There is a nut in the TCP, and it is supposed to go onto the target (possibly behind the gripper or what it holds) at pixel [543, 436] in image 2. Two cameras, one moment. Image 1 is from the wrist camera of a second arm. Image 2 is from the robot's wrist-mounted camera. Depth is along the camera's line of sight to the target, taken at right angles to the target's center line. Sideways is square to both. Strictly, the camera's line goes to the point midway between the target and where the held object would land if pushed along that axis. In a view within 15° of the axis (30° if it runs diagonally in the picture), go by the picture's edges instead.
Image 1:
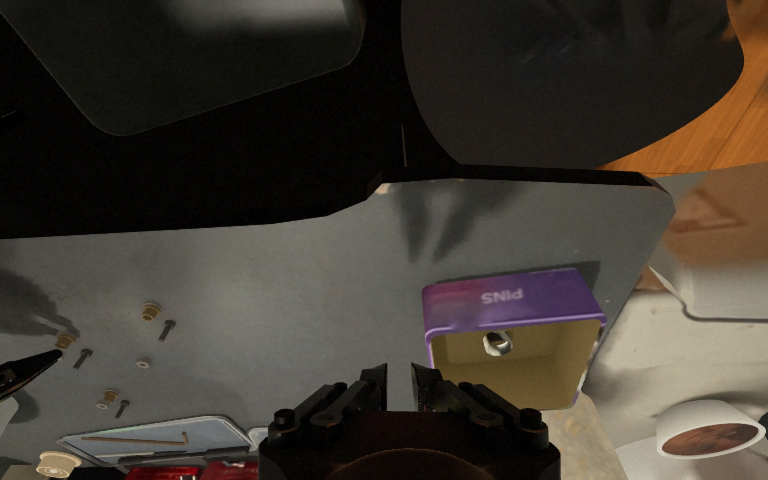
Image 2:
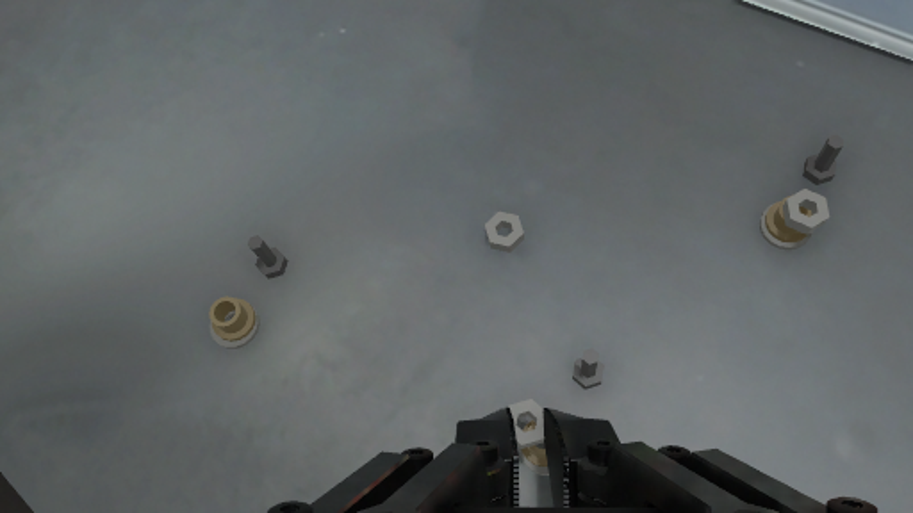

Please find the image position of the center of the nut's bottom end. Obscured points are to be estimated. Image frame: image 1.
x=58, y=352
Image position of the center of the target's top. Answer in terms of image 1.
x=60, y=346
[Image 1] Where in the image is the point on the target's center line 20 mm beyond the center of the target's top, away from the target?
x=45, y=366
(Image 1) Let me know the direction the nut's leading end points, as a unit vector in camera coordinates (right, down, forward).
[0.03, -0.69, 0.73]
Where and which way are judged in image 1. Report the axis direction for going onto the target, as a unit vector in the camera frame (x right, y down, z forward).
[0.00, -0.63, 0.77]
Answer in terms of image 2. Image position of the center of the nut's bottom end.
x=525, y=426
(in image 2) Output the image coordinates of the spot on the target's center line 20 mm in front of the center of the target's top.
x=543, y=421
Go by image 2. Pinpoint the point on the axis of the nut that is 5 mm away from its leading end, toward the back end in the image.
x=526, y=421
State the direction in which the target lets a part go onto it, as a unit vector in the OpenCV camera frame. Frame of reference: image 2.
[0.10, 0.39, 0.92]
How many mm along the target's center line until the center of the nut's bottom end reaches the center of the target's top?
7.7 mm
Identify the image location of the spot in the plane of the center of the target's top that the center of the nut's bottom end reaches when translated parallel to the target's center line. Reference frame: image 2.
x=526, y=431
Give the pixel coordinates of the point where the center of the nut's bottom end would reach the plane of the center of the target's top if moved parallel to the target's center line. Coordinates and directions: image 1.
x=64, y=344
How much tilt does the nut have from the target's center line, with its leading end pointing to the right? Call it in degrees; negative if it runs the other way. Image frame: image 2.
-4
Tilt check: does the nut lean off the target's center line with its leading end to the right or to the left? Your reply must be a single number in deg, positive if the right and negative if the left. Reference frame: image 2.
-4
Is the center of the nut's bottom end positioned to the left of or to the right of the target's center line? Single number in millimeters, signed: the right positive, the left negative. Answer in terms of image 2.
-4.7
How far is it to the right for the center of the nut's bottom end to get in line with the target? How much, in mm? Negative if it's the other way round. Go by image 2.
4.7
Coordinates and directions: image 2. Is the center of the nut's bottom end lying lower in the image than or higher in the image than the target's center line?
Higher
